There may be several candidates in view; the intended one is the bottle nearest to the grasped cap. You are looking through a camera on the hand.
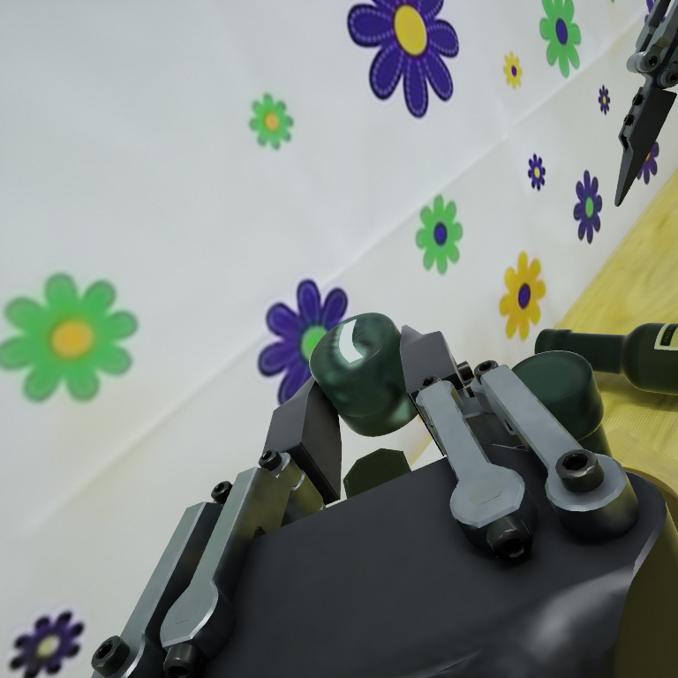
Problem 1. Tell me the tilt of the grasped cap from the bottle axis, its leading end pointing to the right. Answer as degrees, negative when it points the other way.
5

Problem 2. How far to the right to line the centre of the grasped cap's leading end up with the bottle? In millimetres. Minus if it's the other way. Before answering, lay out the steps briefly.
Leading end at (388, 402), bottle at (375, 474)
Gap along the axis ≈ 23.4 mm
Pushed straight on, it lands at (413, 451)
Its miss has a component of 44.8 px to the right
Scale that way ≈ 2.8 px/mm
Offset = 44.8 / 2.8 = 16.0 mm
Answer: -16.0

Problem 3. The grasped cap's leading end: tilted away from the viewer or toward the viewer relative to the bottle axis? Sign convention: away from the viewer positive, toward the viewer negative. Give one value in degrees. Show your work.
Leading end at (388, 402)
20 mm back along its center line: (361, 361)
If it were straight, that would be at (364, 356)
The difference has a component of 2.5 px toward the viewer
At about 1.46 px/mm, that's 2.5 / 1.46 = 1.7 mm
Its rear end leans asin(1.7 / 20) = 5° that way, so its leading end points away from the viewer
Answer: 5
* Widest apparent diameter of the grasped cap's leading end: 91 px
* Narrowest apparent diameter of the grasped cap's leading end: 57 px
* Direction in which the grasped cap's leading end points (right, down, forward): [0.48, 0.72, 0.50]
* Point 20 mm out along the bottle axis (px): (351, 433)
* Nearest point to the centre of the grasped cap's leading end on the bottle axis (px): (347, 426)
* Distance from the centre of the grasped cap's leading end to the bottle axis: 16.0 mm
